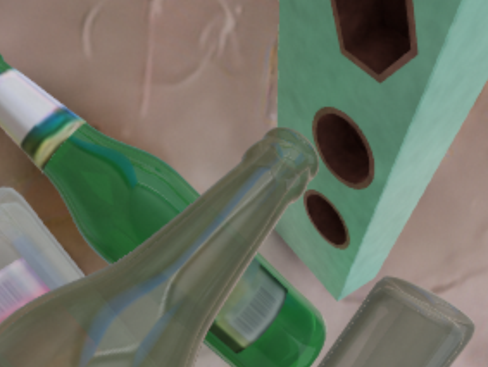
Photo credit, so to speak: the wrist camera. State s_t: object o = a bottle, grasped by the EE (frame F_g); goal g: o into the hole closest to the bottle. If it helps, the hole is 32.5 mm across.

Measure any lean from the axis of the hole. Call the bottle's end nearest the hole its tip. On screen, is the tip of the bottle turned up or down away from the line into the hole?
up
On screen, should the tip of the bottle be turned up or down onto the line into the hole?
down
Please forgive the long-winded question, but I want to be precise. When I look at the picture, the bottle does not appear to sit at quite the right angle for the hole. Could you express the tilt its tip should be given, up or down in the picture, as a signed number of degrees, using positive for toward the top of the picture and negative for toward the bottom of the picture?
-14°
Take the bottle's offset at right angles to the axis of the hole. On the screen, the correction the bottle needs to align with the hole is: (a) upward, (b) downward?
(b) downward
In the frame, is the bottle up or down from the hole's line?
It's up from the line in the frame.
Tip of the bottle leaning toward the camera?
No
